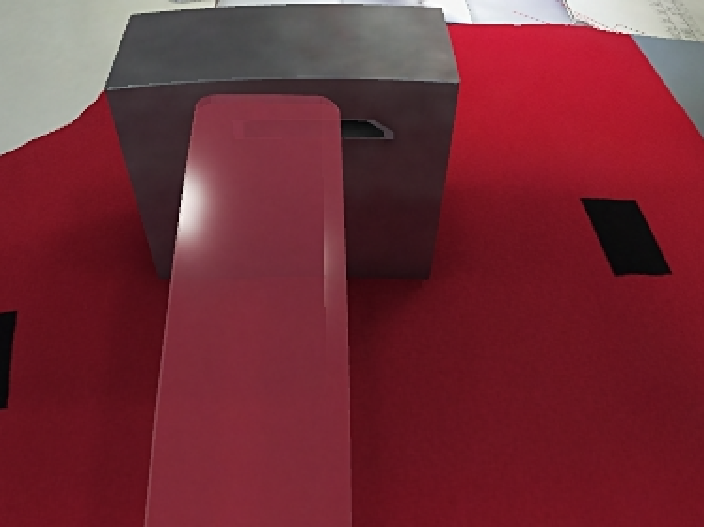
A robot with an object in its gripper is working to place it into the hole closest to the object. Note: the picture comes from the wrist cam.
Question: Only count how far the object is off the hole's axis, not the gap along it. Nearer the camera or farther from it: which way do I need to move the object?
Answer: Farther from it.
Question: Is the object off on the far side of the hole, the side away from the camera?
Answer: No
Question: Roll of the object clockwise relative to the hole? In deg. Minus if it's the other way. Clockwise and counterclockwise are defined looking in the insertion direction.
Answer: 3
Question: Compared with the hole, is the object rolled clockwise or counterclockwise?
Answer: clockwise
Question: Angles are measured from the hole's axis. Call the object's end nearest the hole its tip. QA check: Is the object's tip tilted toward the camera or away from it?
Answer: The tip is tilted 2° toward the camera.
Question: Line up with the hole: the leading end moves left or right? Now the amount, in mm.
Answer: right, 12 mm
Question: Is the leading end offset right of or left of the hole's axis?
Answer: left
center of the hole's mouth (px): (313, 128)
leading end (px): (268, 98)
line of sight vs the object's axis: 37°
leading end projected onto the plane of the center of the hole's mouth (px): (269, 80)
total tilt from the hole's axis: 2°
